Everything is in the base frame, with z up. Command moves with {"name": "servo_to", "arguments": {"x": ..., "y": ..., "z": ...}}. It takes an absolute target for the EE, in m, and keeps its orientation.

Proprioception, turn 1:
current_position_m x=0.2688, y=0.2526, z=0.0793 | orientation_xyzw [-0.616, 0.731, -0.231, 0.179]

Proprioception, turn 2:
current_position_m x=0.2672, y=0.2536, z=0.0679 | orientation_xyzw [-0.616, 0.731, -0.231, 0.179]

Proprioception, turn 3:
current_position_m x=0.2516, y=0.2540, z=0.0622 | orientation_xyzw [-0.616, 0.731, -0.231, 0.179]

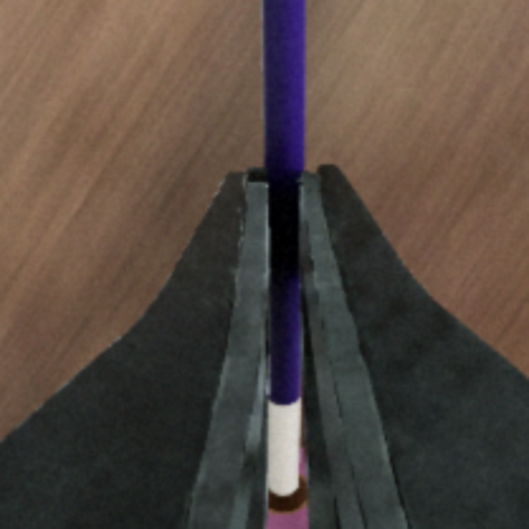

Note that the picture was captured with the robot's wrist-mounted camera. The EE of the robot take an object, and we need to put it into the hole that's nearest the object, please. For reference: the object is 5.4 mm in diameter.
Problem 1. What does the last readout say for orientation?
[-0.616, 0.731, -0.231, 0.179]
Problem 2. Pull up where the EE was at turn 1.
x=0.2688, y=0.2526, z=0.0793
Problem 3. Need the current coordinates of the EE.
x=0.2516, y=0.2540, z=0.0622
